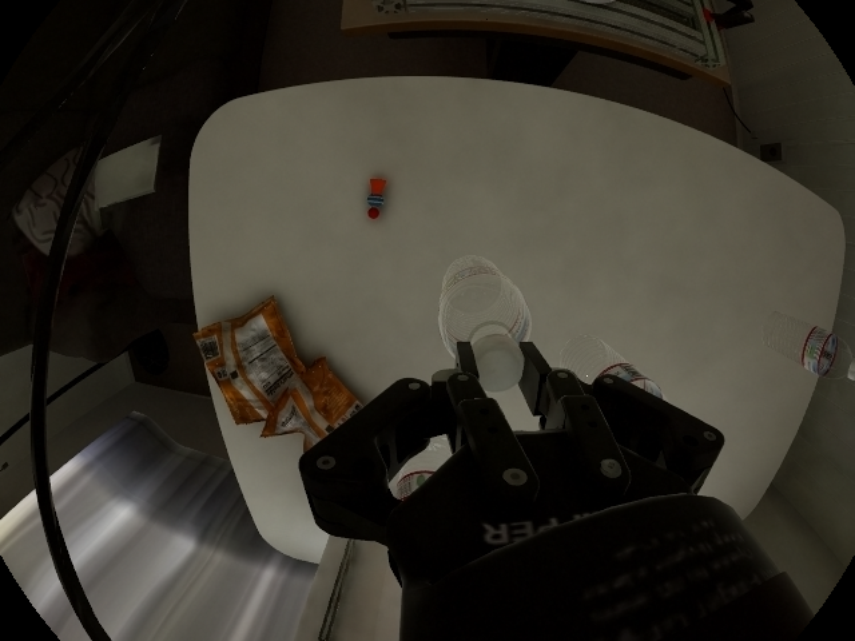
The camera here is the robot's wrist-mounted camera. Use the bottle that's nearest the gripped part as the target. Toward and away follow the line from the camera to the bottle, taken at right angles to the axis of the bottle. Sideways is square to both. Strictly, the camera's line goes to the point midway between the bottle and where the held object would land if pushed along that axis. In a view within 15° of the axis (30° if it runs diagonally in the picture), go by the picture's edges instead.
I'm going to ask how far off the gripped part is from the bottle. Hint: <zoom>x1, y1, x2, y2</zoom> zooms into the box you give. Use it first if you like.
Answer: <zoom>410, 300, 550, 440</zoom>
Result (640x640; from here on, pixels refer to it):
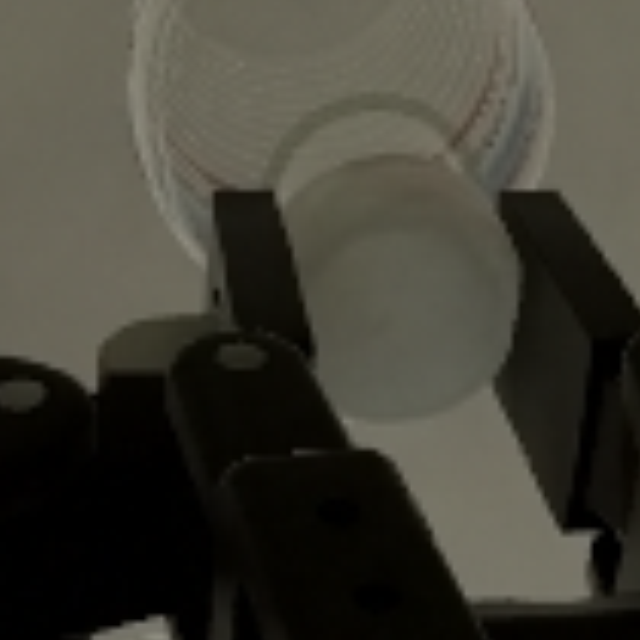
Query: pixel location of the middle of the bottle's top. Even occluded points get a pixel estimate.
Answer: (384, 235)
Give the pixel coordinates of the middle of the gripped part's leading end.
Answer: (382, 271)
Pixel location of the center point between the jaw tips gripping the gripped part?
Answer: (378, 267)
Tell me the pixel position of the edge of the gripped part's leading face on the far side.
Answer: (419, 374)
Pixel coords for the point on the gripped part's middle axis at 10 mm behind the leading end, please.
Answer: (399, 313)
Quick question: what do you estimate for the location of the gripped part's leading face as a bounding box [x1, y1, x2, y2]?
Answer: [256, 152, 506, 382]
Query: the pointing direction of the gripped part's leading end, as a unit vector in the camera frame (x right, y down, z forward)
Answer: [0.01, -0.33, 0.94]
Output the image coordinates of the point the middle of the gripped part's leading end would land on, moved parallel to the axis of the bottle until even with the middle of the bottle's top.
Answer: (373, 245)
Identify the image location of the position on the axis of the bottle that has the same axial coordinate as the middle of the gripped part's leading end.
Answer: (393, 261)
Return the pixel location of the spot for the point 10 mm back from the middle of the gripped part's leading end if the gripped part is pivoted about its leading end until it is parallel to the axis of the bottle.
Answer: (395, 308)
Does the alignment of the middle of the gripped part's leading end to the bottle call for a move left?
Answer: no
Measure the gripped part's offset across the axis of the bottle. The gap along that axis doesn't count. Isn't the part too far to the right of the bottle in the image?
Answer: No
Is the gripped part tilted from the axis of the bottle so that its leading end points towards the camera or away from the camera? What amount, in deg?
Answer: 4° towards
